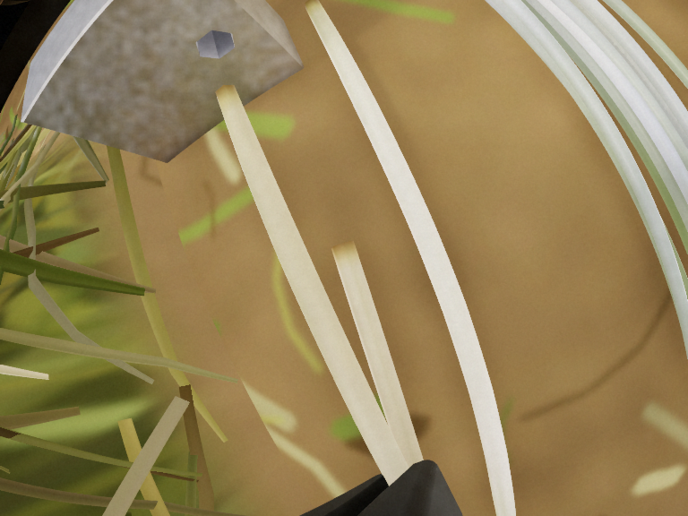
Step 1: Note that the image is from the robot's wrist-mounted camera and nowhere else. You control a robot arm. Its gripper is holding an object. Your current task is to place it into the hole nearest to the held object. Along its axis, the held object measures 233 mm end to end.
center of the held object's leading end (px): (225, 91)
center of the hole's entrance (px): (215, 44)
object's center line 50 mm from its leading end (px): (343, 351)
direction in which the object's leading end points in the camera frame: [-0.44, -0.89, 0.11]
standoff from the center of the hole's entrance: 11 mm
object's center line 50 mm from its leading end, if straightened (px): (312, 365)
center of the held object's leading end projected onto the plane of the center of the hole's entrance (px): (215, 52)

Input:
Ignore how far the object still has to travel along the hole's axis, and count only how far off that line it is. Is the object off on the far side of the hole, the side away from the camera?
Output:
Yes

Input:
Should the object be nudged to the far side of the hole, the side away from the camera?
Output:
No

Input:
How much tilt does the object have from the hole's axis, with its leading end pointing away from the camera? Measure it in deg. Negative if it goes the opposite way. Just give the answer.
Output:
-1.0

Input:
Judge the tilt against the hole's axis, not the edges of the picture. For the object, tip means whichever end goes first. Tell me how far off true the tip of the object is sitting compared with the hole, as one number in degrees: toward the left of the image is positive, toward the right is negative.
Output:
5.8°

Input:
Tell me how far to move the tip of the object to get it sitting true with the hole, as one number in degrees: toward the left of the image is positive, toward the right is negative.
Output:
-5.8°
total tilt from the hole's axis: 5.9°
